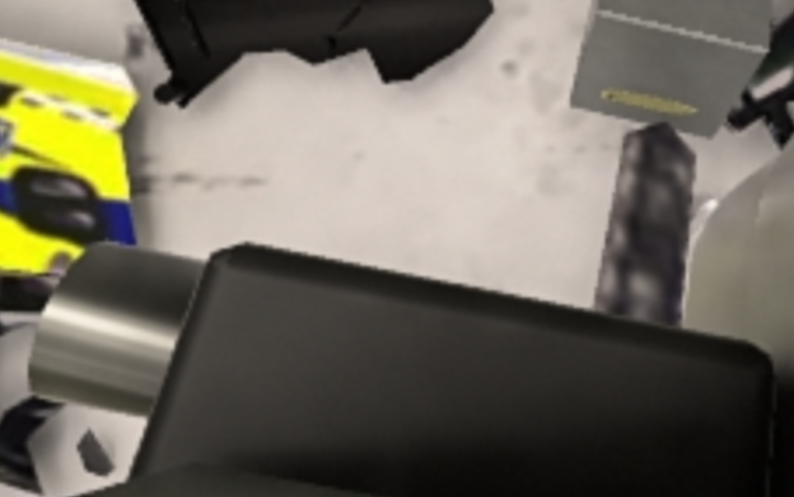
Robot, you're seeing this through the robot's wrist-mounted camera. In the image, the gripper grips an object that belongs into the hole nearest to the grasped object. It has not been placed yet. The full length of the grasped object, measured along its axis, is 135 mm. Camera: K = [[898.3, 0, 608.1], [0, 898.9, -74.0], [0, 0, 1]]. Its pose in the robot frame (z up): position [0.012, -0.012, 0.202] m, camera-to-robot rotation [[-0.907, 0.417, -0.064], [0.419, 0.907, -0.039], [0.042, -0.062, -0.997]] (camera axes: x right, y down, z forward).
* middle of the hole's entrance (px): (649, 102)
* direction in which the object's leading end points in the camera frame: [0.15, -0.83, 0.54]
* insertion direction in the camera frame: [0.17, -0.78, 0.60]
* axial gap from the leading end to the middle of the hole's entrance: 2.9 mm
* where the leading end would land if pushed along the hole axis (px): (663, 104)
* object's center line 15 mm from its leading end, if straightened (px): (647, 214)

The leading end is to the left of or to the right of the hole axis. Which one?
right

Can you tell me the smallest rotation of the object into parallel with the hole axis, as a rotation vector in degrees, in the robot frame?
[4, -2, -1]

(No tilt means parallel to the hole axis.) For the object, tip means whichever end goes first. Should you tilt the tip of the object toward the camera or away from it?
away

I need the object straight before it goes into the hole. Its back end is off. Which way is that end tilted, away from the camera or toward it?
Away from the camera.

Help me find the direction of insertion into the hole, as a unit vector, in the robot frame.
[-0.52, -0.66, -0.55]
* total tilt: 4.5°
